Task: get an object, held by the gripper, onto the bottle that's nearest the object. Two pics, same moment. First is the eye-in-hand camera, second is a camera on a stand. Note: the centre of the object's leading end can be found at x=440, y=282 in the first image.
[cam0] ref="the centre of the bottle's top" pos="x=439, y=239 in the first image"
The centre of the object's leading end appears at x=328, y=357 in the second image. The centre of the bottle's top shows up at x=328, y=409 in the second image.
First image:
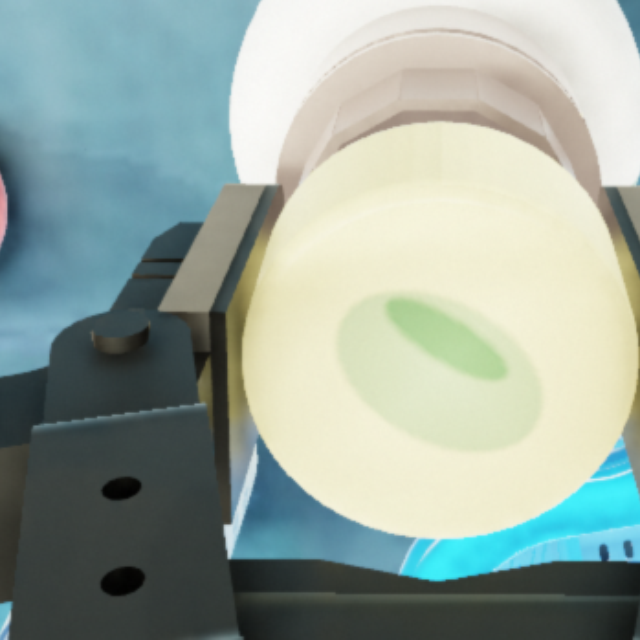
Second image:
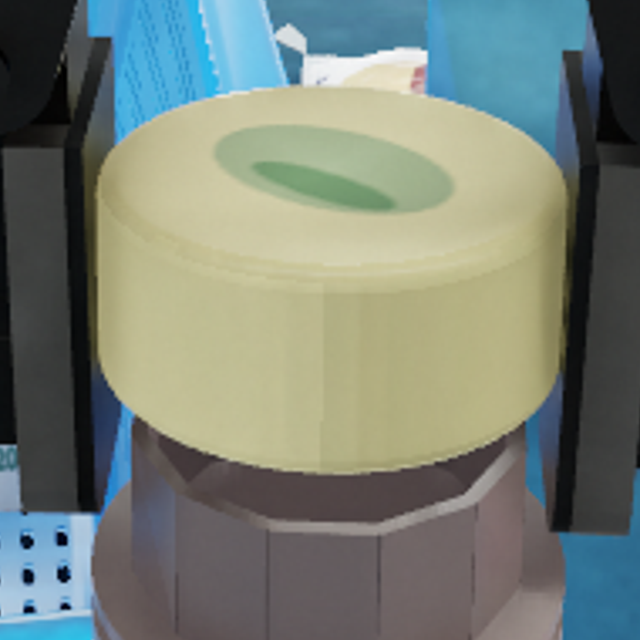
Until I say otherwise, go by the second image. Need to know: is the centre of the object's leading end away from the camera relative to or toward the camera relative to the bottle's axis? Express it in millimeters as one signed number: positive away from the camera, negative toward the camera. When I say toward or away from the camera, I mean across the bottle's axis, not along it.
4.2

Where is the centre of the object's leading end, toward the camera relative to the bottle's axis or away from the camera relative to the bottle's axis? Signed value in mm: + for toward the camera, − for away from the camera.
-4.2
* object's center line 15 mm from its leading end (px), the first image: x=440, y=356
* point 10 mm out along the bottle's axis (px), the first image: x=438, y=275
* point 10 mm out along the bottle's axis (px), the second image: x=330, y=309
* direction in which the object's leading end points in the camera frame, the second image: [-0.01, 0.97, 0.26]
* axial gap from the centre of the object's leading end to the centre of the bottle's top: 2.5 mm
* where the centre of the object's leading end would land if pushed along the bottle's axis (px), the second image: x=328, y=381
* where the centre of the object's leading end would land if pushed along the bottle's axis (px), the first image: x=440, y=273
